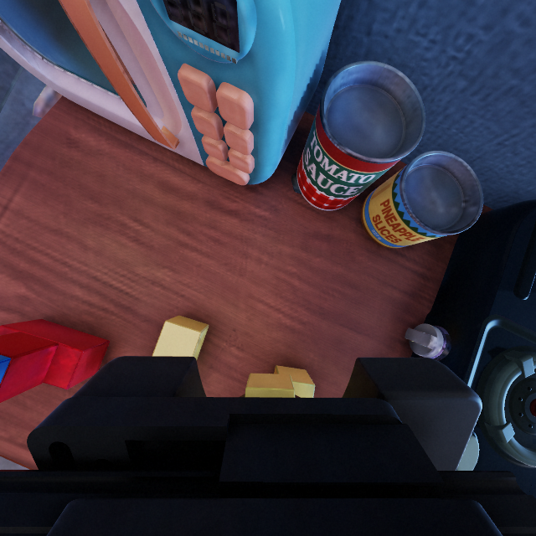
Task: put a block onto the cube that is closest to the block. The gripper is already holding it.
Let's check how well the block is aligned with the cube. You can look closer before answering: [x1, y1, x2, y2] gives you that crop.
[180, 290, 360, 470]
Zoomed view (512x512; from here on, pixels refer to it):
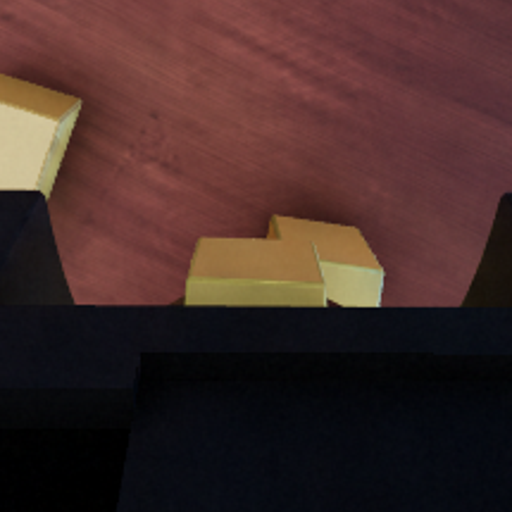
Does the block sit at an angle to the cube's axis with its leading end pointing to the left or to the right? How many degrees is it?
right, 2 deg
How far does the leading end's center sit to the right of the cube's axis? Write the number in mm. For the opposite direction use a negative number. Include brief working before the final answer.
Leading end at (253, 298), cube at (325, 319)
Gap along the axis ≈ 8.3 mm
Pushed straight on, it lands at (251, 282)
Its miss has a component of 62.8 px to the left
Scale that way ≈ 3.73 px/mm
Offset = 62.8 / 3.73 = 16.8 mm
Answer: -16.8
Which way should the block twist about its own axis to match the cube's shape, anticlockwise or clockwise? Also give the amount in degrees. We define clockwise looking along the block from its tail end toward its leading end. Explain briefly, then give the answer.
Across its leading end, its midline runs from (193, 296) to (313, 300)
Matched to the cube, that would run from (194, 287) to (312, 309)
So it's rolled about 8° anticlockwise
Answer: clockwise, 8 deg
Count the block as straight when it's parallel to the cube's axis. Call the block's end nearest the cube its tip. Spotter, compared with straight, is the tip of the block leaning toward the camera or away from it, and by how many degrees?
Away from the camera, 7°
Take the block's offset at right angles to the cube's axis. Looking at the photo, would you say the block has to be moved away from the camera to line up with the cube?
Yes
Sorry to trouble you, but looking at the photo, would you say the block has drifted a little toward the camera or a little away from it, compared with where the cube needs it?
toward
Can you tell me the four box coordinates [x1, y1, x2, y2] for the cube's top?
[263, 254, 385, 383]
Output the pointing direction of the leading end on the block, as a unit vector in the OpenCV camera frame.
[0.00, 0.19, 0.98]
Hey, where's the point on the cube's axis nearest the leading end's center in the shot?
(332, 337)
